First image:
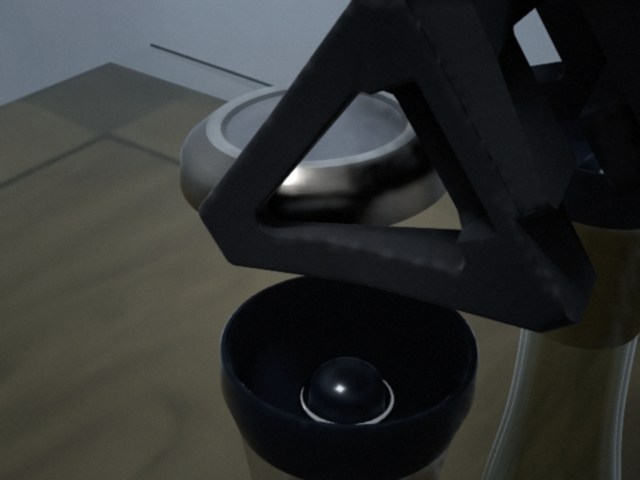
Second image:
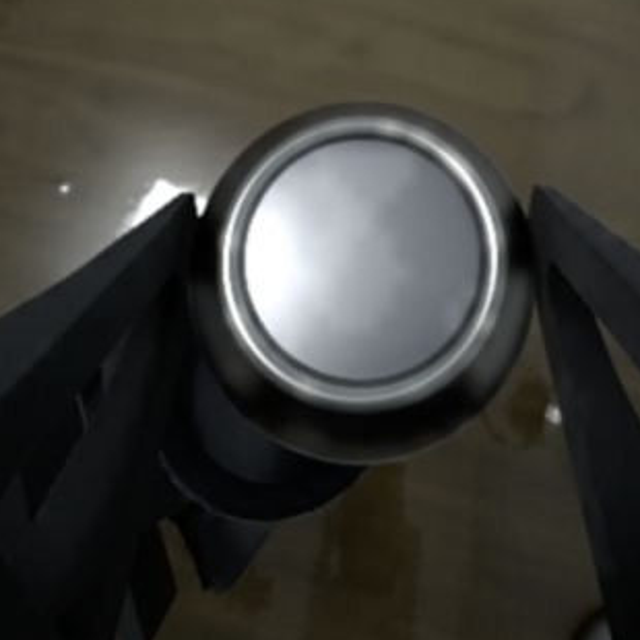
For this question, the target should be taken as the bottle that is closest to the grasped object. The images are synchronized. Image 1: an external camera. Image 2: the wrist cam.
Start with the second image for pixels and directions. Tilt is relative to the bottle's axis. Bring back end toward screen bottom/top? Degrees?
Toward screen bottom, 4°
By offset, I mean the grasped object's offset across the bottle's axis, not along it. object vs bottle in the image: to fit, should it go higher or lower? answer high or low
low
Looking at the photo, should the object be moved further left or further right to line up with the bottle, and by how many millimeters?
Further left, 20.3 mm
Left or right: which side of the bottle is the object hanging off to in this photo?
right
